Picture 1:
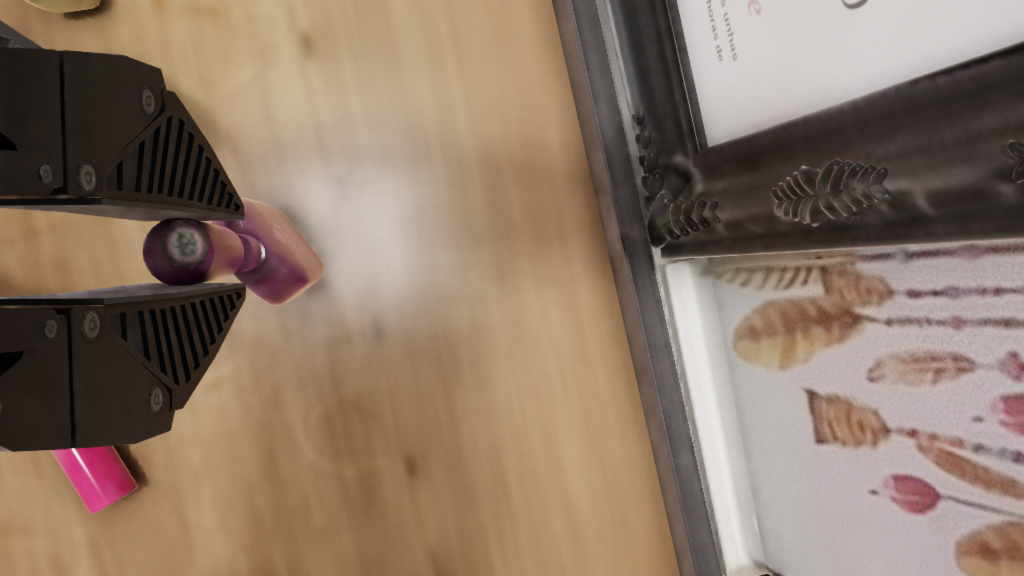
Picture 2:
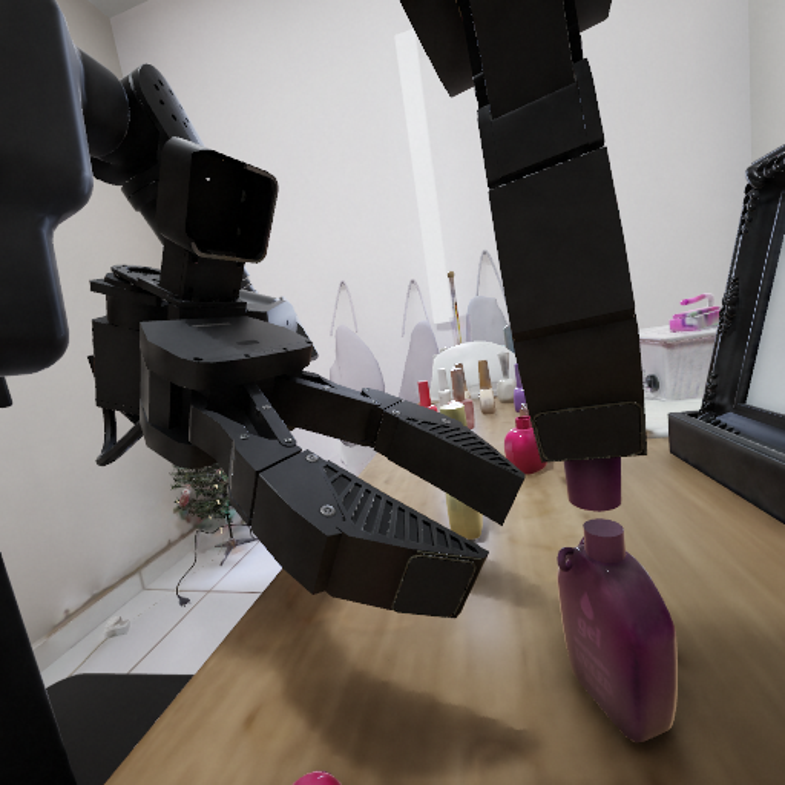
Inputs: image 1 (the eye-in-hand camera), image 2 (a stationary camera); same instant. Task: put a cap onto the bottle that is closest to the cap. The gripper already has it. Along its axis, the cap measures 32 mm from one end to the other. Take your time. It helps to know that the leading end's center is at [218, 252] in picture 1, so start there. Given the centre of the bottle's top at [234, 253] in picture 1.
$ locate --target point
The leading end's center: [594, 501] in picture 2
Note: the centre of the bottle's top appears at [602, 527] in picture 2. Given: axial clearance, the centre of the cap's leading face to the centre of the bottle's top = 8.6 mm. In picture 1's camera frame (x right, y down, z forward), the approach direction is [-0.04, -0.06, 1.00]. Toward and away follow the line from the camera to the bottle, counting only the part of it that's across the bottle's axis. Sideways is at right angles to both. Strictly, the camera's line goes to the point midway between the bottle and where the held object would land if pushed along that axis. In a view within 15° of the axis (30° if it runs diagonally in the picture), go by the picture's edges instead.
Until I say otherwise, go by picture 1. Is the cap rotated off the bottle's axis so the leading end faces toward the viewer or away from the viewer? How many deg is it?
away, 0.6°
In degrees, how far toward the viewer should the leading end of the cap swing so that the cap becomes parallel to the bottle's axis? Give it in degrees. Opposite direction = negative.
+0.6
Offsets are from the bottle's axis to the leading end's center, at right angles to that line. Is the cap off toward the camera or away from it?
away
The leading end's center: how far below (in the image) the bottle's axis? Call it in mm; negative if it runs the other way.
-0.5
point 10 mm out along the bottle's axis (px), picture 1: [223, 253]
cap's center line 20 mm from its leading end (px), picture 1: [192, 252]
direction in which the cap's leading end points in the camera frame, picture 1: [-0.05, -0.04, 1.00]
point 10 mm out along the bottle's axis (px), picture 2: [600, 498]
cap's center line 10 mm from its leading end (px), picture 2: [592, 471]
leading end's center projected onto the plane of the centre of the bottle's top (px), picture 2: [596, 526]
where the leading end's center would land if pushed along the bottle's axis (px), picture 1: [227, 252]
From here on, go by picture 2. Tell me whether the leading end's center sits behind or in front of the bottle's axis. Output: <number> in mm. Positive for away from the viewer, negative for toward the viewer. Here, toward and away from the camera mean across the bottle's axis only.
+0.3
